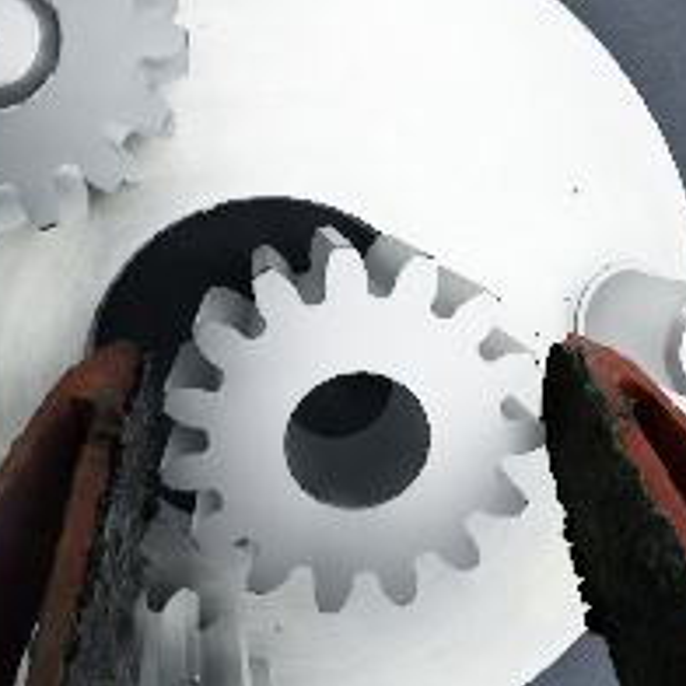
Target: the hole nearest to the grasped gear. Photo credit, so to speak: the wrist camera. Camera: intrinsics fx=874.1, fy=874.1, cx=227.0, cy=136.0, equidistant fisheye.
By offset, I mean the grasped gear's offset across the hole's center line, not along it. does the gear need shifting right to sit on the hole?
no
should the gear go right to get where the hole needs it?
no
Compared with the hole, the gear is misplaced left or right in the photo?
Right
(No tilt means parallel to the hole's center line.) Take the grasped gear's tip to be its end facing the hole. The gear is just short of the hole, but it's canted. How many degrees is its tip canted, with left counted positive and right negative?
-4°
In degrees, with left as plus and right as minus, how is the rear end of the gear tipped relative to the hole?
+4°
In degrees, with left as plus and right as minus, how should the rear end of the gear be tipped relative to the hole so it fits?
-4°
